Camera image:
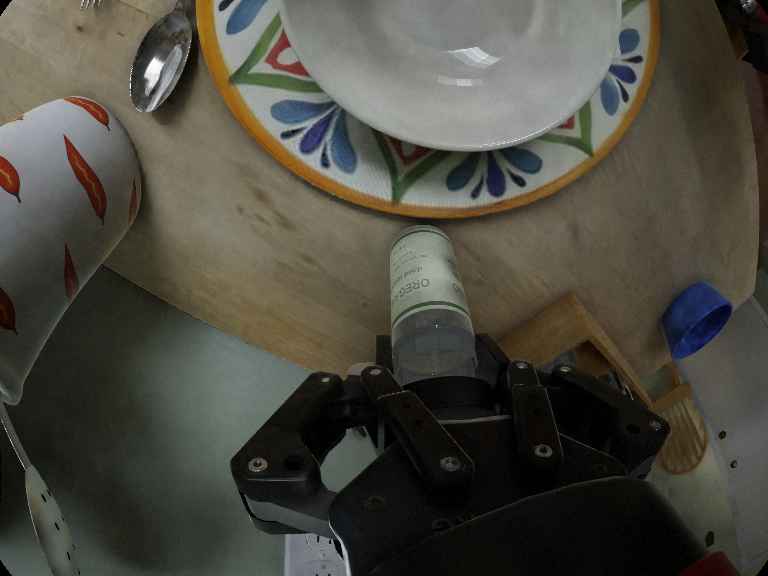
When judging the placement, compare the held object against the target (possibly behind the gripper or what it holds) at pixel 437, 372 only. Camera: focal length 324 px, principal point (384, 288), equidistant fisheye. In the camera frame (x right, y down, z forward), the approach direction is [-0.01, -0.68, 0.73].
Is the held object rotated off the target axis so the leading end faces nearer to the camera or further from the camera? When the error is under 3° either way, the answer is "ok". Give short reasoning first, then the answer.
If it were straight, the held object would be seen about 63° from end-on
It's seen about 69° from end-on
Its rear end leans 69 - 63 = 6° further from the camera, so its leading end points nearer to the camera
So: nearer

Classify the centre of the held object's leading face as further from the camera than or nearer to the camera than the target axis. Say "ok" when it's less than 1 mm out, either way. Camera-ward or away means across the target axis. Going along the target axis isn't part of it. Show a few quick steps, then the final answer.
Leading end at (440, 398), target at (437, 372)
Gap along the axis ≈ 18.4 mm
Pushed straight on, it lands at (436, 366)
Its miss has a component of 6.1 px nearer to the camera
Scale that way ≈ 1.01 px/mm
Offset = 6.1 / 1.01 = 6.0 mm
So: nearer

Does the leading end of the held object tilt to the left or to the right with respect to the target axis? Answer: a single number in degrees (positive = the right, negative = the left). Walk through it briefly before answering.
Leading end at (440, 398)
10 mm back along its center line: (442, 418)
If it were straight, that would be at (442, 417)
The difference has a component of 0.3 px to the left
At about 2.18 px/mm, that's 0.3 / 2.18 = 0.1 mm
Its rear end leans asin(0.1 / 10) = 1° that way, so its leading end points to the right
So: 1

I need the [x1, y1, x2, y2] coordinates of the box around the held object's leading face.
[387, 375, 492, 415]

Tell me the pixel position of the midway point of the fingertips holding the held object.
(431, 349)
